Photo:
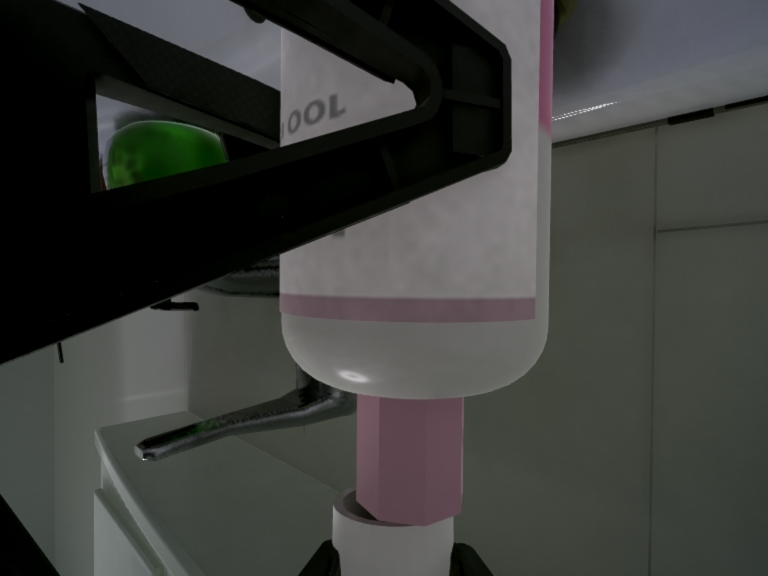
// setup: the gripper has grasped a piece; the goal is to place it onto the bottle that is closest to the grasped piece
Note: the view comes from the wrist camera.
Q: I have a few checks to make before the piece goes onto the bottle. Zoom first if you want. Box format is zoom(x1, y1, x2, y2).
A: zoom(290, 376, 490, 576)
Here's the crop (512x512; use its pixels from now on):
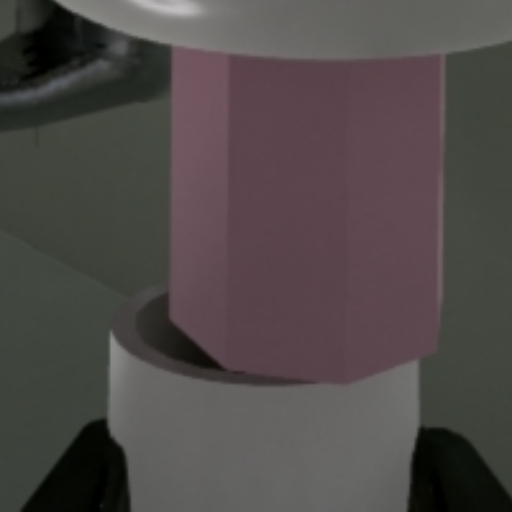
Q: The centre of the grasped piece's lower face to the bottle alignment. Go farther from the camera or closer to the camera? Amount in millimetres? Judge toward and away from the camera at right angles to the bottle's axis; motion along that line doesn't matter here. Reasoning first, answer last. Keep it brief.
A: Leading end at [263, 320], bottle at [309, 310]
Gap along the axis ≈ 6.7 mm
Pushed straight on, it lands at [264, 235]
Its miss has a component of 73.4 px farther from the camera
Scale that way ≈ 6.28 px/mm
Offset = 73.4 / 6.28 = 11.7 mm
So: closer, 11.7 mm
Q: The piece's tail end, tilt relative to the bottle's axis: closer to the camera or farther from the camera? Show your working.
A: Leading end at [263, 320]
10 mm back along its center line: [262, 457]
If it were straight, that would be at [263, 448]
The difference has a component of 9.9 px closer to the camera
At about 7.98 px/mm, that's 9.9 / 7.98 = 1.2 mm
Its tail end leans asin(1.2 / 10) = 7° that way, so its leading end points farther from the camera
So: closer
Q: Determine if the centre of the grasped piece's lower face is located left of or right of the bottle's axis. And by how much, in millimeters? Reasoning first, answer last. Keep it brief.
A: Leading end at [263, 320], bottle at [309, 310]
Gap along the axis ≈ 6.7 mm
Pushed straight on, it lands at [264, 235]
Its miss has a component of 45.3 px left
Scale that way ≈ 13.89 px/mm
Offset = 45.3 / 13.89 = 3.3 mm
So: left, 3.3 mm
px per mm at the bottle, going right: 15.0
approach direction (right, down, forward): [0.01, -1.00, -0.02]
